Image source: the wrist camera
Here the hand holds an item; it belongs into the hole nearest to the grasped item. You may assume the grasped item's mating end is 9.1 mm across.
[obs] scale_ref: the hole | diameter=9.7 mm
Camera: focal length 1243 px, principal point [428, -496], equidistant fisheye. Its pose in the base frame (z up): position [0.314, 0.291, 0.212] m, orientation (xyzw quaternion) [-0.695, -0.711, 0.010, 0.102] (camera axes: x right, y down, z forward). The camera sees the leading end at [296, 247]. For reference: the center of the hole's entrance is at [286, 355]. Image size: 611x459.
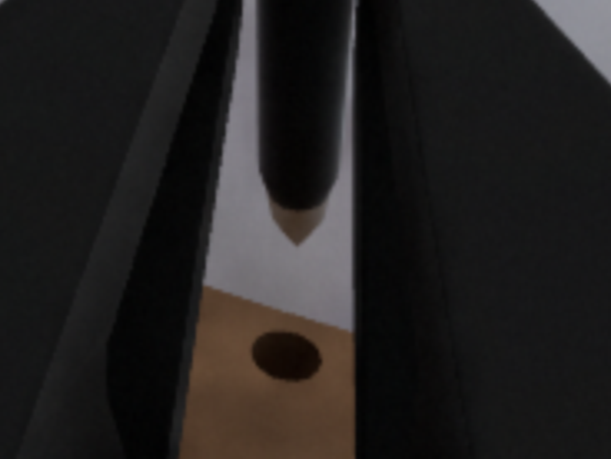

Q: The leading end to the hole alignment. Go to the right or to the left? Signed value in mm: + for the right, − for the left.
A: +2.5
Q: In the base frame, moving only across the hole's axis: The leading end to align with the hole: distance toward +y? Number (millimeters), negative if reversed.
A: +2.5
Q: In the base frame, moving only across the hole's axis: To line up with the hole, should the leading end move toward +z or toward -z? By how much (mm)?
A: 0.3 mm -z
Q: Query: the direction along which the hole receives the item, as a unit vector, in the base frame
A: [0.93, -0.18, -0.31]
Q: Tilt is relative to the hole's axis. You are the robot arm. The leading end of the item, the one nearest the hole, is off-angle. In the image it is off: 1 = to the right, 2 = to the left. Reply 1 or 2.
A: 1
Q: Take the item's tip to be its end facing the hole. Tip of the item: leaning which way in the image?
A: Right
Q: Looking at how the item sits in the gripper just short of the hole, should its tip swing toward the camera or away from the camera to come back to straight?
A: Its tip should swing 17° toward the camera.
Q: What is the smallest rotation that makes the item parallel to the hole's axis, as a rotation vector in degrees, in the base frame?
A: [-6, -15, -9]
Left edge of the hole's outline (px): [251, 346]
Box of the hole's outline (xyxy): [251, 330, 321, 381]
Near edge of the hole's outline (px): [279, 379]
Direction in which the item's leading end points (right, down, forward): [-0.09, 0.91, 0.41]
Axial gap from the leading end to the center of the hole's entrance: 22.1 mm
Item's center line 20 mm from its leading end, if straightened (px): [327, 132]
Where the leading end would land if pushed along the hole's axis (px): [267, 354]
